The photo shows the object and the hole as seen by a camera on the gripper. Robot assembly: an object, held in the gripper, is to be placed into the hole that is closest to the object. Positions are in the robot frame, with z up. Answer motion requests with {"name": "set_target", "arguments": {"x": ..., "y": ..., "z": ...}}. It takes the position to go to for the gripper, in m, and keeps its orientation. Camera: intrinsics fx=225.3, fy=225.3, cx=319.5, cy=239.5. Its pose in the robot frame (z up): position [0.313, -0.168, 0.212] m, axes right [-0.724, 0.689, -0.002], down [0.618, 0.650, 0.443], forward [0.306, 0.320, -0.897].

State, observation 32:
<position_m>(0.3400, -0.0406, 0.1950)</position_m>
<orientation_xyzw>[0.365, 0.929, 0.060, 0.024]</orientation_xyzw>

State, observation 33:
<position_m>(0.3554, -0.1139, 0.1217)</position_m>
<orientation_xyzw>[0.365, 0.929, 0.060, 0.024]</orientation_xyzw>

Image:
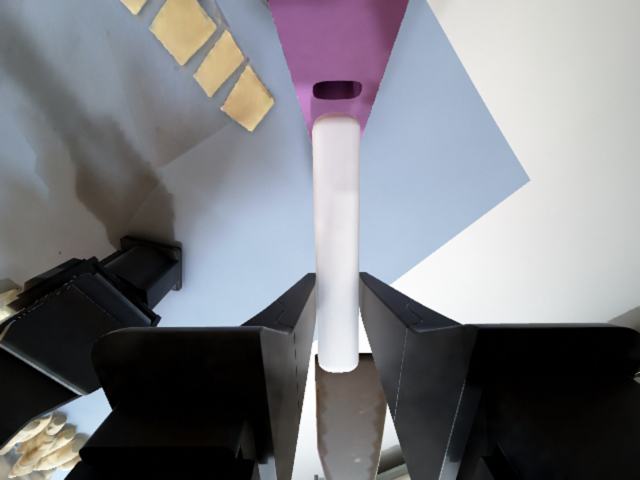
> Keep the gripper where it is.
{"name": "set_target", "arguments": {"x": 0.3554, "y": -0.1139, "z": 0.1217}}
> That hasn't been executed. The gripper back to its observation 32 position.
{"name": "set_target", "arguments": {"x": 0.3400, "y": -0.0406, "z": 0.1950}}
